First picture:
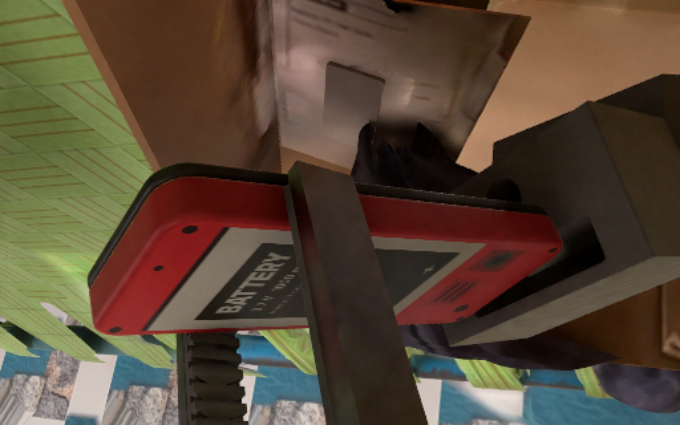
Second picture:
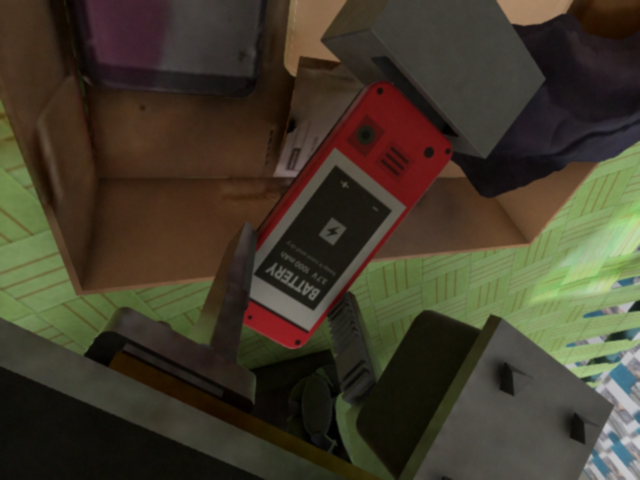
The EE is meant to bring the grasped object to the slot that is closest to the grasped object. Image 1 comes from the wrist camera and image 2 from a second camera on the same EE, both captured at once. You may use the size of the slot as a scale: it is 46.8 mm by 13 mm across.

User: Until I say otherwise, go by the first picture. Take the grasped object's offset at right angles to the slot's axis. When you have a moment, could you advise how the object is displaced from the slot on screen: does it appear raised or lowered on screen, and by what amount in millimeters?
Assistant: Raised, 1 mm

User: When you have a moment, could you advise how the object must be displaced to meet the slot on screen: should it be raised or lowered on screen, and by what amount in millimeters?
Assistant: Lowered, 1 mm

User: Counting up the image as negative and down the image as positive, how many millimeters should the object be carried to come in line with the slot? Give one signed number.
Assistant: +1 mm

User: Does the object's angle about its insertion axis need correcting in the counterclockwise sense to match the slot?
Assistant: No.

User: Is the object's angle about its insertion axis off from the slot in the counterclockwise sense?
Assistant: Yes.

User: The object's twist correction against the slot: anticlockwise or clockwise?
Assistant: The twist correction is clockwise.

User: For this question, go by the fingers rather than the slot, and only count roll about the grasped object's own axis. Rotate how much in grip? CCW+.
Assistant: +3°

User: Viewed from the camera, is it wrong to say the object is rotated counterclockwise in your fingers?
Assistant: Yes

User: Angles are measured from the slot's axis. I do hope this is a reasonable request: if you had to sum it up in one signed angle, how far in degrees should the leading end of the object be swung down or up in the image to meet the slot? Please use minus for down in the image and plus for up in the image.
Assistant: +2°

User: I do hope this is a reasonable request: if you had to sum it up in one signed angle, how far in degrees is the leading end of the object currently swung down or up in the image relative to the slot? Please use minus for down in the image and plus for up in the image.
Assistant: -2°

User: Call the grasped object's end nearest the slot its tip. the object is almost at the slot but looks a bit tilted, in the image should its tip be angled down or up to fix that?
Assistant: its tip should be angled up.

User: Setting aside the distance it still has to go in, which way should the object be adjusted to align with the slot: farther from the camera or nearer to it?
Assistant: Nearer

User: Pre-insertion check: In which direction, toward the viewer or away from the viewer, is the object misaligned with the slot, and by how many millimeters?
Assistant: Away from the viewer, 6 mm

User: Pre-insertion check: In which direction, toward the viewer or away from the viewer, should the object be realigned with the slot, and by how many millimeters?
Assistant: Toward the viewer, 6 mm
